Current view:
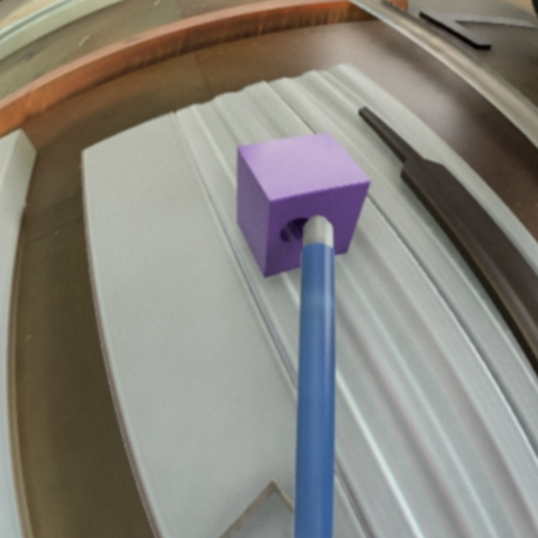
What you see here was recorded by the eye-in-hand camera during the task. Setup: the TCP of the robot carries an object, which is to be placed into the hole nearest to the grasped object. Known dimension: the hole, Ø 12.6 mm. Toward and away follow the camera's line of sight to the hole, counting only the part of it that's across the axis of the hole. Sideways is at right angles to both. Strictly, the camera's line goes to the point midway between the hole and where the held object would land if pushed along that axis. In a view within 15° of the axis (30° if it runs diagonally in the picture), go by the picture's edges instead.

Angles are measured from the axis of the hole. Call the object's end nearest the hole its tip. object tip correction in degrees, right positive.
-26
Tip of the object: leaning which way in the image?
Right
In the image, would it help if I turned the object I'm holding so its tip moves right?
No
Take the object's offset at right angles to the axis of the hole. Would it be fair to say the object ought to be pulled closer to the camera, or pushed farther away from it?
pushed
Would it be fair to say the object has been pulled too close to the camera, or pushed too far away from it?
pulled
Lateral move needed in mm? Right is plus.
-8.2 mm
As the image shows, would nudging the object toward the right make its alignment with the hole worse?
Yes
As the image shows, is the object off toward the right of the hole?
Yes
